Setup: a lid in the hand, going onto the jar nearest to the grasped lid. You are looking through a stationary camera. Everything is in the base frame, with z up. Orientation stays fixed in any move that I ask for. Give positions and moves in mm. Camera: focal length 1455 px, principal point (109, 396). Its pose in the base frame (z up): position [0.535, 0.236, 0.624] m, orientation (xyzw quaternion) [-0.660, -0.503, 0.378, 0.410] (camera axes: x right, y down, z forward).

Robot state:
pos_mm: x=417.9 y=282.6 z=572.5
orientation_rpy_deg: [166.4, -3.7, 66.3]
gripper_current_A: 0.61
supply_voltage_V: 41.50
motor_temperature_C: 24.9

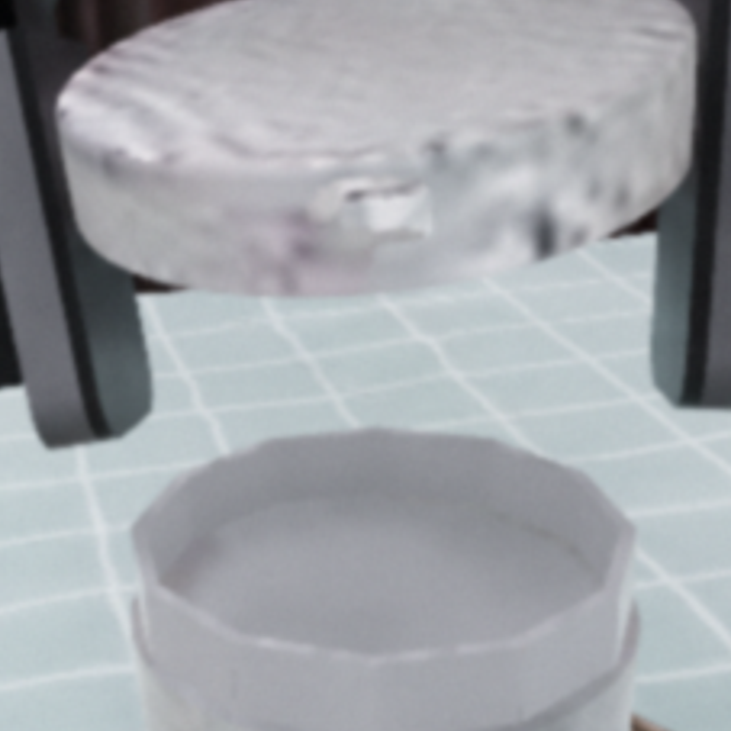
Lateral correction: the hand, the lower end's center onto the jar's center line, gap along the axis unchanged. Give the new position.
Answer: x=420.1 y=281.5 z=572.5
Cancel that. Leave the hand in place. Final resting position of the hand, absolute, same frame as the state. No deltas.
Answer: x=417.9 y=282.6 z=572.5
